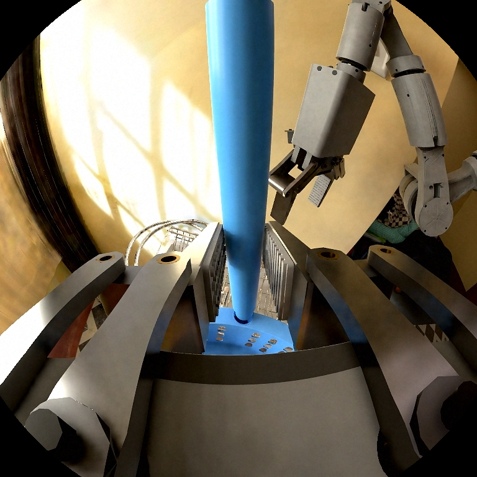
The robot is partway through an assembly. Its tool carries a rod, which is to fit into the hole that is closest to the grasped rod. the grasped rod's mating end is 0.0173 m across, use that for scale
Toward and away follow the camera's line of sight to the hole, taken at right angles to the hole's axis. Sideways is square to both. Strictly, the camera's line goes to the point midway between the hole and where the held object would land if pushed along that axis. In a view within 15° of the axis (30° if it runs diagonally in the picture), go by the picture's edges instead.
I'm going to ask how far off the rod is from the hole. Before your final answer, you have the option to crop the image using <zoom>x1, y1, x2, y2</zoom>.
<zoom>190, 270, 290, 370</zoom>
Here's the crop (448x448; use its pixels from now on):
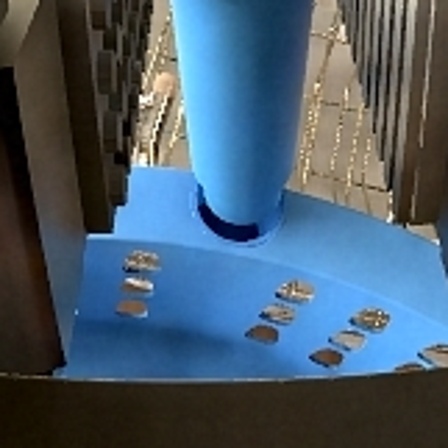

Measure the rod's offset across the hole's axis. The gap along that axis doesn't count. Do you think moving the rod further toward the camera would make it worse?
No

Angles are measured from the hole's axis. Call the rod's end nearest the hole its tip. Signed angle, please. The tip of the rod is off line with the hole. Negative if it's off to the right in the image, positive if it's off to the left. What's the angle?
-10°

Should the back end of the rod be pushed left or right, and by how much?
Right, 10°

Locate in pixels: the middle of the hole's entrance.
[239, 200]

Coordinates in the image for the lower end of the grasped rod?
[243, 190]

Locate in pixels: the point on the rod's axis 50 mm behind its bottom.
[243, 83]

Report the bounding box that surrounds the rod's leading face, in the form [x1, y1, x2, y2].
[204, 155, 281, 226]

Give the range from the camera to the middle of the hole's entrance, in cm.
20.2 cm

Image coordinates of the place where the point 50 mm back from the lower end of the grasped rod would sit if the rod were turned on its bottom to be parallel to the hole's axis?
[293, 91]

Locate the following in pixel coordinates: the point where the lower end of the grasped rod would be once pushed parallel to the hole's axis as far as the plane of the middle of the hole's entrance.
[241, 193]
